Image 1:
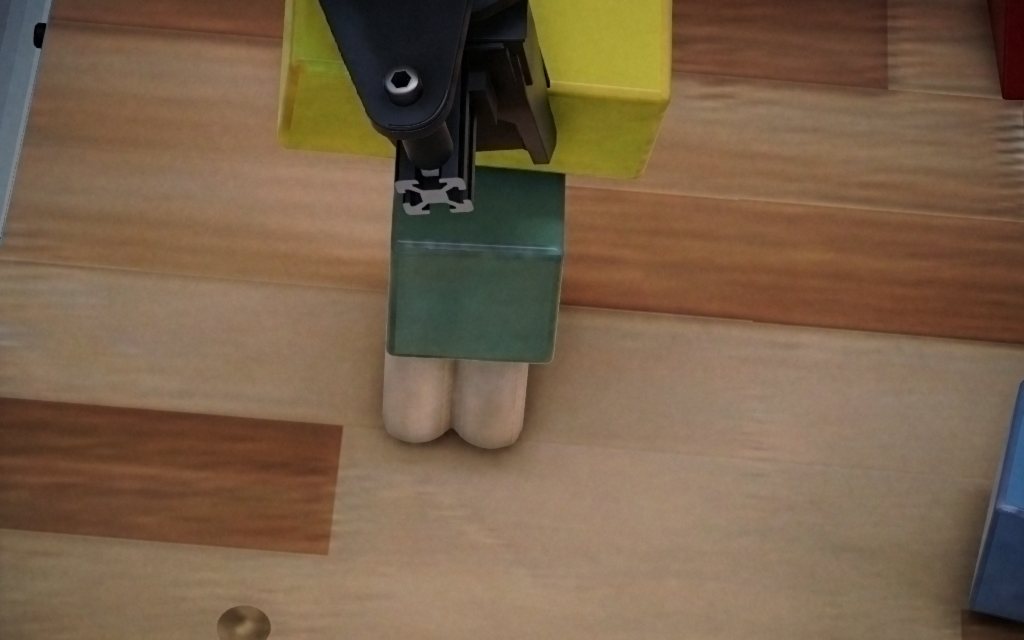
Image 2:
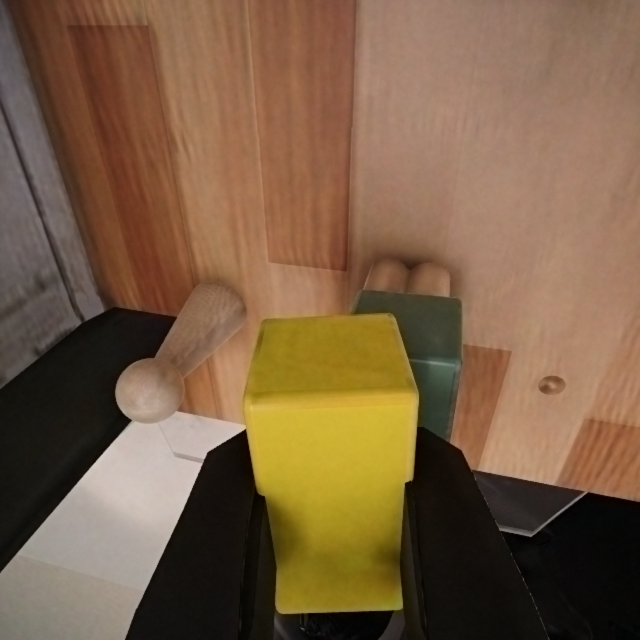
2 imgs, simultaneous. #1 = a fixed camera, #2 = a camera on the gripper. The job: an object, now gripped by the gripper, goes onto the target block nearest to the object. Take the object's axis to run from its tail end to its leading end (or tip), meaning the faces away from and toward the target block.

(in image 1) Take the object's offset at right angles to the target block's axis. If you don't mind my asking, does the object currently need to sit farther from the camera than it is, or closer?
closer
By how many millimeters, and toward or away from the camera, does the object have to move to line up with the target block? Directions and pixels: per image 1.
14.1 mm toward the camera.
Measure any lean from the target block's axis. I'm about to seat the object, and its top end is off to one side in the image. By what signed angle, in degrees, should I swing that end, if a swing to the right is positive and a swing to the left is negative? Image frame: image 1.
-5°
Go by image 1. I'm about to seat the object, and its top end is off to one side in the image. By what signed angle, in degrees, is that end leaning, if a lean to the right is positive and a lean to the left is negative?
5°
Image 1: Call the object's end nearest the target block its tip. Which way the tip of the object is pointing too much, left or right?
It points too much to the left.
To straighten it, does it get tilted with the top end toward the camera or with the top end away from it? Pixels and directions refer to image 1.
Top away
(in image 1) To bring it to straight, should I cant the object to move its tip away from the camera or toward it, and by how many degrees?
Tip toward the camera, 15°
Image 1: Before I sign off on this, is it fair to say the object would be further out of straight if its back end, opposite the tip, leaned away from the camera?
No
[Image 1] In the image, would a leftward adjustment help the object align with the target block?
No
